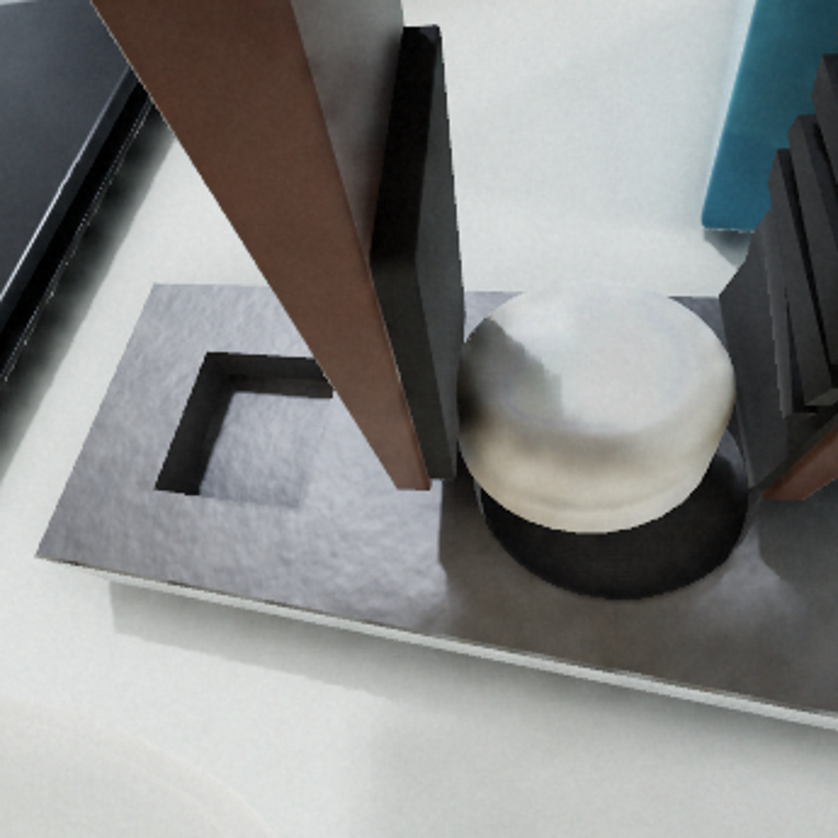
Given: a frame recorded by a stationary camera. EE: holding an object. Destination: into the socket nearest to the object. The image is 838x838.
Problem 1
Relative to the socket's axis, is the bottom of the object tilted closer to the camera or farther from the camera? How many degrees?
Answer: closer, 13 deg
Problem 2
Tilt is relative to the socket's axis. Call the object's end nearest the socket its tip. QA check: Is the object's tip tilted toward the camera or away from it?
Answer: The tip is tilted 13° toward the camera.
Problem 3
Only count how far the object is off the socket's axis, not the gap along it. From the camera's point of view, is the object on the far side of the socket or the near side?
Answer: The far side
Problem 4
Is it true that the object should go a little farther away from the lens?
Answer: No
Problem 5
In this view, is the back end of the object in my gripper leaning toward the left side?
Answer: No
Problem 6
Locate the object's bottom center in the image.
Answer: (579, 429)
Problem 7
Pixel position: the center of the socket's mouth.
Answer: (610, 461)
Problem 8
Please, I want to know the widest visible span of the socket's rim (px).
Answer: 291 px
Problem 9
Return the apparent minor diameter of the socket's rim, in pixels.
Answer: 255 px
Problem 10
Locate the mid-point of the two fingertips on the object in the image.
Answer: (588, 392)
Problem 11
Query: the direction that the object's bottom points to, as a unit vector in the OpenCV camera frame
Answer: [0.11, 0.56, 0.82]
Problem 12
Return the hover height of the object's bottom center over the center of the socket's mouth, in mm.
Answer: 3.9 mm
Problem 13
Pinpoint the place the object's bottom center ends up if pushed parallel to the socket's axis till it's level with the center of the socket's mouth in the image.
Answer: (579, 442)
